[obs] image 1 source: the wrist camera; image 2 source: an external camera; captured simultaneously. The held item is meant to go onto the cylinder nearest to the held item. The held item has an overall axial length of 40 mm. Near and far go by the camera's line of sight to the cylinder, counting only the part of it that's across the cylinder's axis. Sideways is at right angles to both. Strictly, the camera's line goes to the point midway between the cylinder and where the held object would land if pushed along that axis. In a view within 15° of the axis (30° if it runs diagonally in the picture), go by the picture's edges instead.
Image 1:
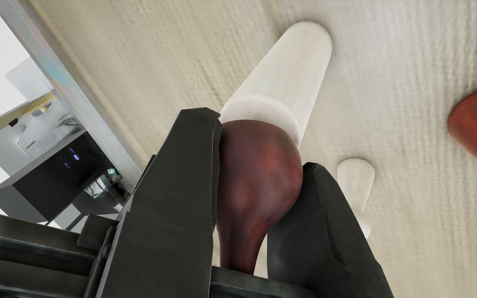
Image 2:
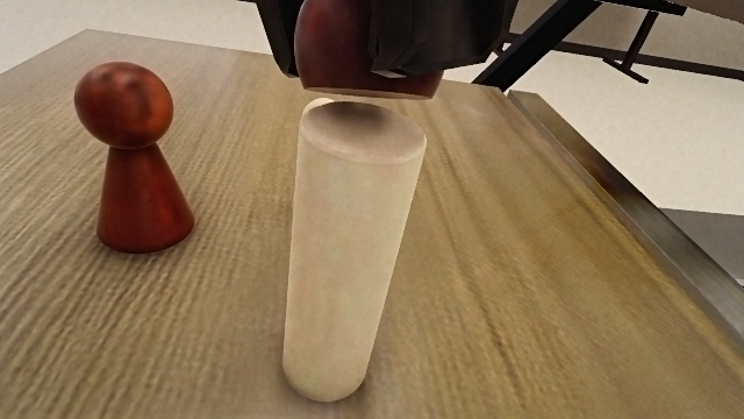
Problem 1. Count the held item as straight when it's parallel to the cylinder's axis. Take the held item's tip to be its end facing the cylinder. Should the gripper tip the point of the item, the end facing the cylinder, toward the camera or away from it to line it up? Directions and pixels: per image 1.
Away from it
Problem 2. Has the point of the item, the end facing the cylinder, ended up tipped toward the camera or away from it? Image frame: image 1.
Toward the camera
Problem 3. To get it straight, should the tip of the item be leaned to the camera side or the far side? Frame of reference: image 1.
Lean it 14° to the far side.
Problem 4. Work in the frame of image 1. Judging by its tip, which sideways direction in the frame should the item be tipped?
Right
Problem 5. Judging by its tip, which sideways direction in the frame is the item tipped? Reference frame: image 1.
Left
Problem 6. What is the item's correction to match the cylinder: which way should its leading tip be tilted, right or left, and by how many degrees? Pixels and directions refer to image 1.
Right, 19 degrees
